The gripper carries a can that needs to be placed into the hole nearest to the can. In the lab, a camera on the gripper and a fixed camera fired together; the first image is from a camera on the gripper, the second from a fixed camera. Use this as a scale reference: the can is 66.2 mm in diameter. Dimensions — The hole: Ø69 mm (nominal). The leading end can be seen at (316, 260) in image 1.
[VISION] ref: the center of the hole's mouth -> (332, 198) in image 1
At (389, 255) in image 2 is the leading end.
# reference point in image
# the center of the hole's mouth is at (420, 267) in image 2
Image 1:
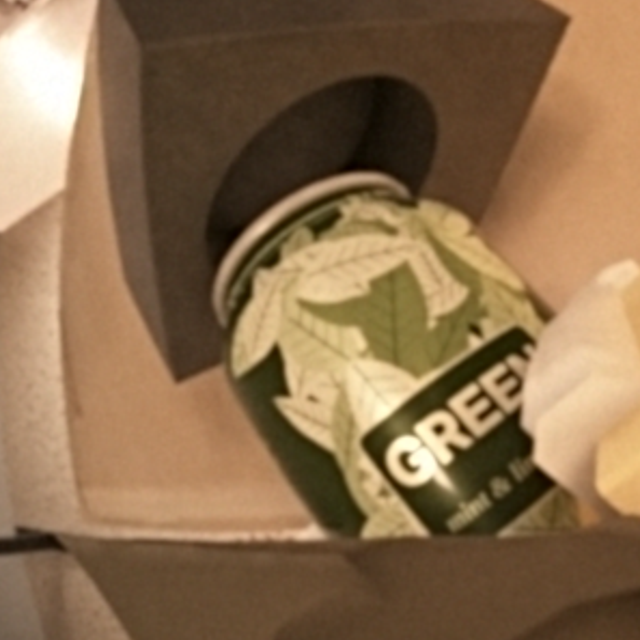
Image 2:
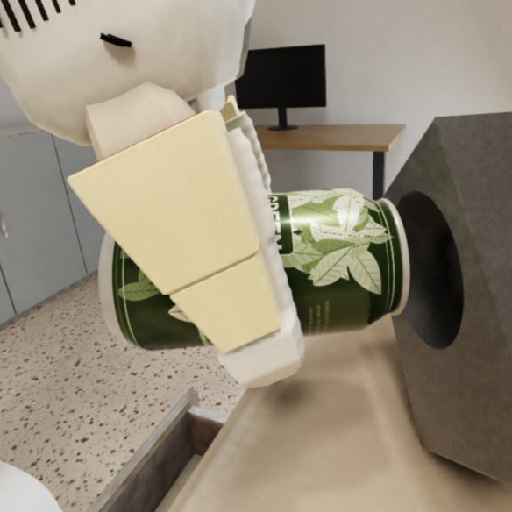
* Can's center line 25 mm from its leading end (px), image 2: (337, 259)
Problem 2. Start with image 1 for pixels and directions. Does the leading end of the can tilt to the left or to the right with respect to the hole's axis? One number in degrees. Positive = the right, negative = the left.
3
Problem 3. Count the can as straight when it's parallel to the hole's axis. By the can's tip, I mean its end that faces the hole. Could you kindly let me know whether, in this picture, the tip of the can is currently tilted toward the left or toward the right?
The tip is tilted toward the right.
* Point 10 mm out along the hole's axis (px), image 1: (355, 224)
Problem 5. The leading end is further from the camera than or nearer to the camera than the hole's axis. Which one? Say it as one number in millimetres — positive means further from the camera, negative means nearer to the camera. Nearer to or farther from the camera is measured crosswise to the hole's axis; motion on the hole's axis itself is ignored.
1.9
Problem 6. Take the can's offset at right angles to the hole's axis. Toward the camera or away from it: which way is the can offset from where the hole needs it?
Away
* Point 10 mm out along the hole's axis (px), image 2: (398, 270)
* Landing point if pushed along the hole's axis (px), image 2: (408, 253)
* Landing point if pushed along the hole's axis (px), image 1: (296, 235)
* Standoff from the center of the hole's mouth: 9.5 mm
